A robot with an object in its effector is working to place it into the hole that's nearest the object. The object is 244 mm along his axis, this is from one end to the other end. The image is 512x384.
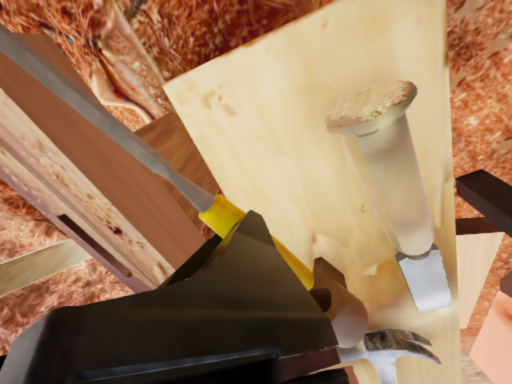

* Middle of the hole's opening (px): (318, 300)
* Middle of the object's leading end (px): (305, 283)
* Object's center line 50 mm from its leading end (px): (269, 254)
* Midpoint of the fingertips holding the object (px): (231, 219)
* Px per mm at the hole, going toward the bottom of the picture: 1.2
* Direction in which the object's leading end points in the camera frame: [0.64, 0.62, 0.45]
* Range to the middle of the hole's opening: 20.9 cm
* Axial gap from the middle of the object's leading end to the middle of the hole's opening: 13 mm
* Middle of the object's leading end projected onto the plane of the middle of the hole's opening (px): (314, 289)
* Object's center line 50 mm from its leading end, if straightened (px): (263, 253)

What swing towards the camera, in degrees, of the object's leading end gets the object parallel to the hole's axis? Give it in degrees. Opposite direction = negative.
9.0

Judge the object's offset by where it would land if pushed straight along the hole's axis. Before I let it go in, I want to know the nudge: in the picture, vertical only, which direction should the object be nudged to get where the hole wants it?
Down

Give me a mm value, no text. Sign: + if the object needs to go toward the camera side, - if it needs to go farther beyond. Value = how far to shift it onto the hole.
9
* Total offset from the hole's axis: 11 mm
